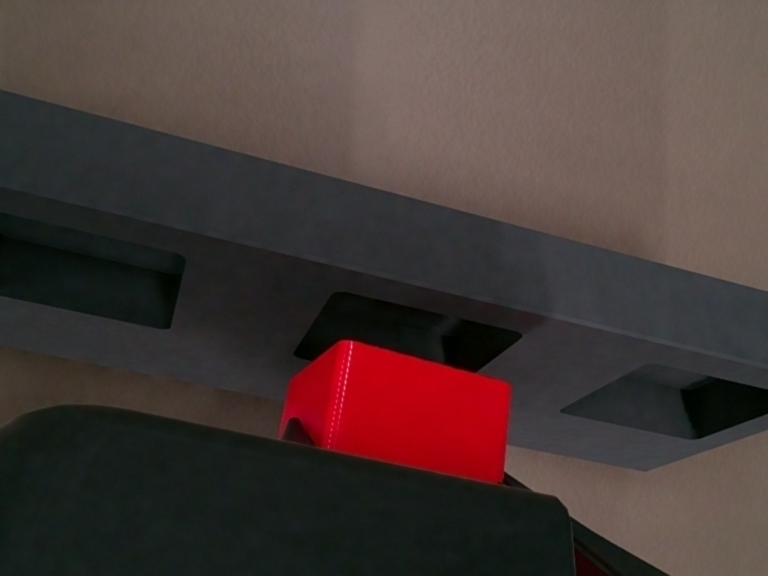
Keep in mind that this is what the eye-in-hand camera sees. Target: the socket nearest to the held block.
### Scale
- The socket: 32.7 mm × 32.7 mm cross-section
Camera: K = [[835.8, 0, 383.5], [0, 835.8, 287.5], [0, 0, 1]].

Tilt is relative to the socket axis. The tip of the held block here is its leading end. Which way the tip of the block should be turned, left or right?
It should be turned to the left.

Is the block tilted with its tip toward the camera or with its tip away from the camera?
It's tilted 3° with its tip toward the camera.
